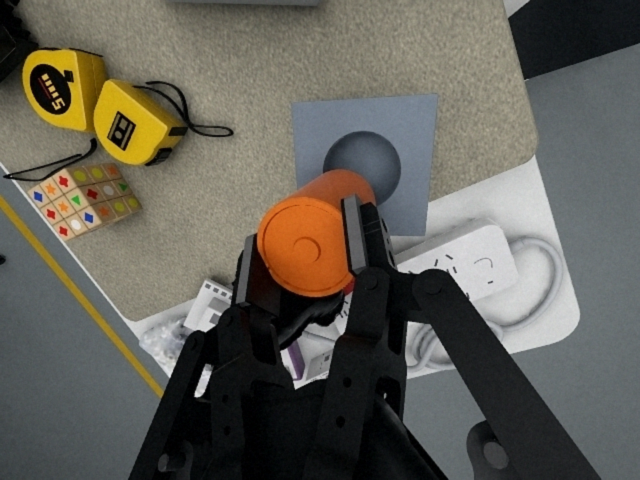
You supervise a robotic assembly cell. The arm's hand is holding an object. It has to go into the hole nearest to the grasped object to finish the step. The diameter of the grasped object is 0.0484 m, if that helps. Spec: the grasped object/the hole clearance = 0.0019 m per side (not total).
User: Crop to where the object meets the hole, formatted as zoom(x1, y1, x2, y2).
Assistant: zoom(230, 50, 460, 280)
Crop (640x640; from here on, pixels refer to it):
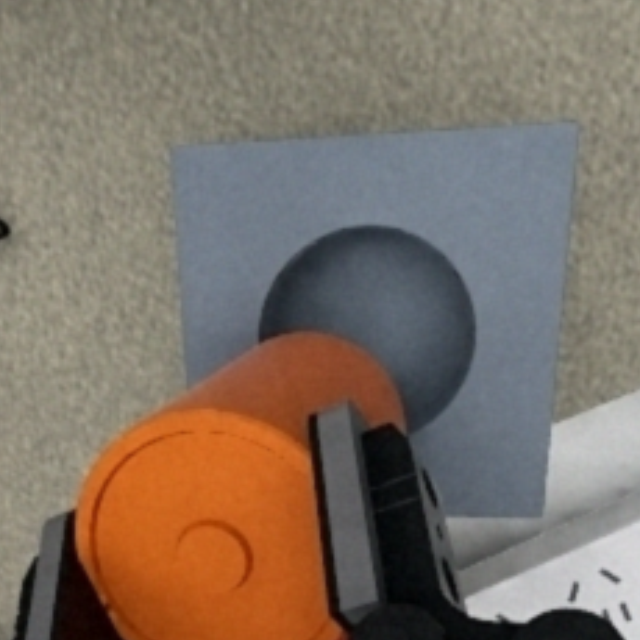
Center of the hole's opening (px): (364, 340)
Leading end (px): (307, 429)
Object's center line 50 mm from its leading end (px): (258, 495)
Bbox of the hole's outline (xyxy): [259, 226, 474, 443]
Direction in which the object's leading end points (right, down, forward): [0.25, -0.37, 0.89]

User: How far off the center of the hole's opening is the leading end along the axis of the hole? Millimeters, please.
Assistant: Unclear from nearly end-on: about 0 to 21 mm. A look from the side would help.
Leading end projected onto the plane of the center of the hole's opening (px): (309, 424)
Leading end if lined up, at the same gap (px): (363, 343)
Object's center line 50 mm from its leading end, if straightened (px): (283, 492)

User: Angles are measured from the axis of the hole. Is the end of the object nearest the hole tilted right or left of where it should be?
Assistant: right

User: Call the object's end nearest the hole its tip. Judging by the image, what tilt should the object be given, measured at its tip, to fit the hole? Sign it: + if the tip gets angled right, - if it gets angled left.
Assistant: -6°

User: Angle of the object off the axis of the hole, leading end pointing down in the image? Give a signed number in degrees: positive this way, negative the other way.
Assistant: -1

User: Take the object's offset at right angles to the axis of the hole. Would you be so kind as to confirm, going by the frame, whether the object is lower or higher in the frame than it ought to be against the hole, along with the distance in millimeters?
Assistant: Lower, 21.5 mm

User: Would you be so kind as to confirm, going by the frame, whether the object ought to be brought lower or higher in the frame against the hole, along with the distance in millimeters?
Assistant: Higher, 21.5 mm
